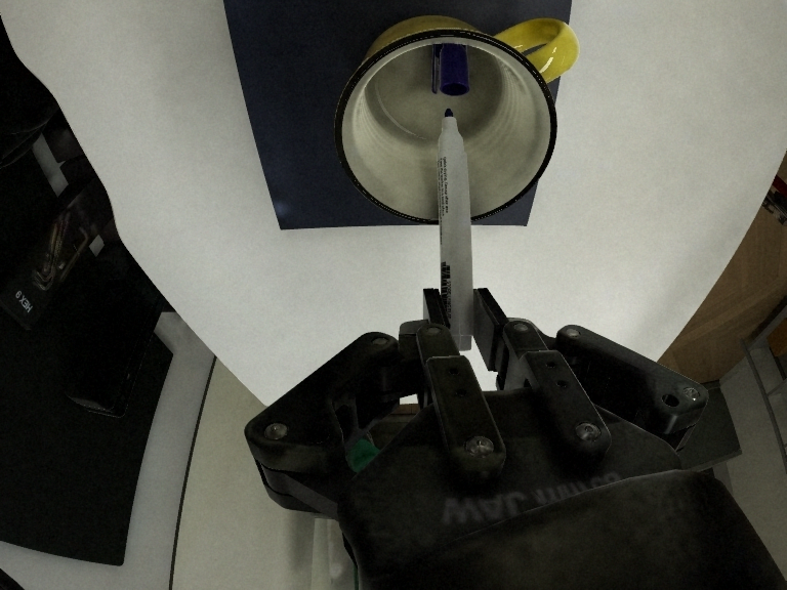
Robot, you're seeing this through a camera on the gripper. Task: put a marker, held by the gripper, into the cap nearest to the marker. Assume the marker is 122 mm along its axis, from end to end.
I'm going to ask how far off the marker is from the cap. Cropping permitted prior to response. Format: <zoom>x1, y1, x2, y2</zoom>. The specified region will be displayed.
<zoom>400, 60, 510, 170</zoom>
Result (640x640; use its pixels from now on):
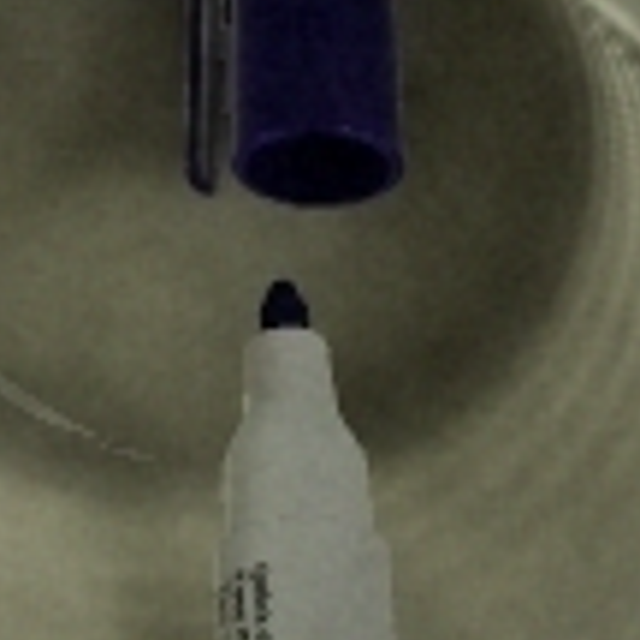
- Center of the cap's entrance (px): (317, 169)
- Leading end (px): (281, 280)
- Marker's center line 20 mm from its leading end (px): (295, 469)
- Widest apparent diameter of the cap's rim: 147 px
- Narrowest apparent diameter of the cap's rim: 70 px
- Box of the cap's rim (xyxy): [244, 133, 391, 203]
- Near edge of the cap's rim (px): (317, 133)
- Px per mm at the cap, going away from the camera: 5.3
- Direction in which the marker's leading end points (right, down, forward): [0.00, -1.00, 0.09]
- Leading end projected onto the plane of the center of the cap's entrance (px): (280, 185)
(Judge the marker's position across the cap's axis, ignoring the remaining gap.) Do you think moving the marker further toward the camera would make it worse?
No
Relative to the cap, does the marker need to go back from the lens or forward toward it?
Forward toward the lens, 3 mm.
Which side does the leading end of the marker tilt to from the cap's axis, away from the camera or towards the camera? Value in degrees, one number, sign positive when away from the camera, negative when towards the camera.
+7
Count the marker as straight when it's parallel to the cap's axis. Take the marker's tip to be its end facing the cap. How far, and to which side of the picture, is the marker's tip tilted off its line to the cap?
3° to the left
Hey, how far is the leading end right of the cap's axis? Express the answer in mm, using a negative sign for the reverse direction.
-3
